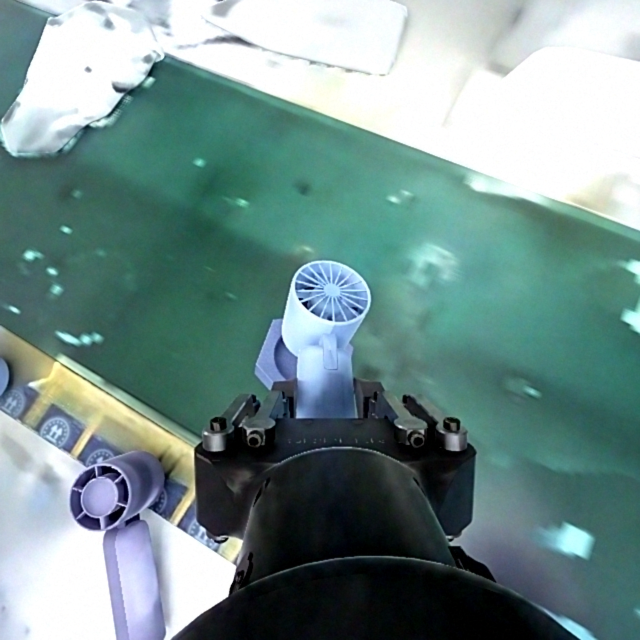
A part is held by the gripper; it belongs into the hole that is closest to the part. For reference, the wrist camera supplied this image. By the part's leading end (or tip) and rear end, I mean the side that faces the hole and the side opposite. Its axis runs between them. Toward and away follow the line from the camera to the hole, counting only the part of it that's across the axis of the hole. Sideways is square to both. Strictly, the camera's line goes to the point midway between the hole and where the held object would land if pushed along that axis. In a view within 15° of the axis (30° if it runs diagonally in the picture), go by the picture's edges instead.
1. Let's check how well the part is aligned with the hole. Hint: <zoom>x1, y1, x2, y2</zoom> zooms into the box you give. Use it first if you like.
<zoom>230, 260, 400, 430</zoom>
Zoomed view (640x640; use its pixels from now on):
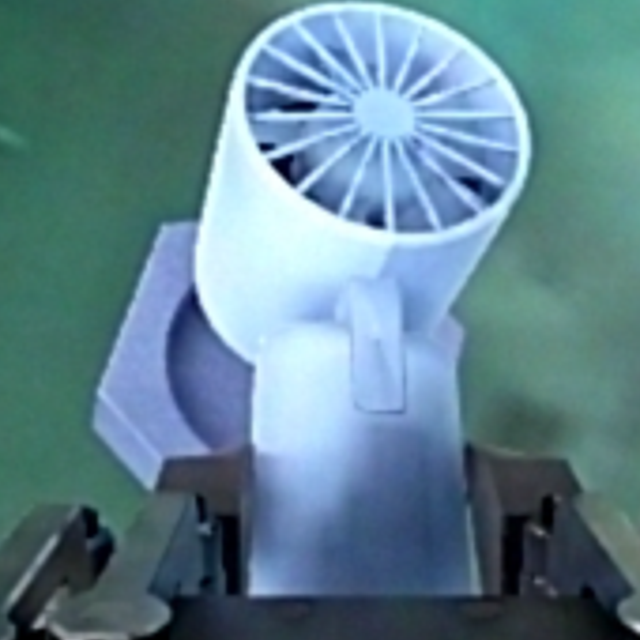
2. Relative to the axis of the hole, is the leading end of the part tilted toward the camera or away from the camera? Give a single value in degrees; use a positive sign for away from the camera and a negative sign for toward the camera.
-8
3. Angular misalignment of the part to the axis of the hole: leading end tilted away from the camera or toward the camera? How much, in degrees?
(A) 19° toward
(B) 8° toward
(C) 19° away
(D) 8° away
B
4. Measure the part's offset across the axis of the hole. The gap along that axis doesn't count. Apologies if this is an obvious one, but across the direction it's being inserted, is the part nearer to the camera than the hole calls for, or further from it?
further
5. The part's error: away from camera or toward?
Away from the camera.
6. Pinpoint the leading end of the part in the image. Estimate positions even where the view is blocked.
(318, 279)
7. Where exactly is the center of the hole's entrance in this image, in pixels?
(290, 358)
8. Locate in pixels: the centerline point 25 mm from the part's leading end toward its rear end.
(345, 211)
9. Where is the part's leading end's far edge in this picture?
(361, 192)
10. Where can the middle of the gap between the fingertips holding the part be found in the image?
(356, 458)
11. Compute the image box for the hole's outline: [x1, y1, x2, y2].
[165, 245, 411, 481]
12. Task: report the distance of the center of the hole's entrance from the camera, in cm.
30.7 cm
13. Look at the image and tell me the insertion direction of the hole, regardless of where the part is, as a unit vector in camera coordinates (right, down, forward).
[-0.20, 0.44, 0.88]
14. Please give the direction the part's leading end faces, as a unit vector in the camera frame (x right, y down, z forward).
[-0.23, 0.56, 0.80]
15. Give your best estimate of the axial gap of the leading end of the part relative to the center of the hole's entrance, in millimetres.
32
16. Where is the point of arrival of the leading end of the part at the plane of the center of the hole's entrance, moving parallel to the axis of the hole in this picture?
(291, 335)
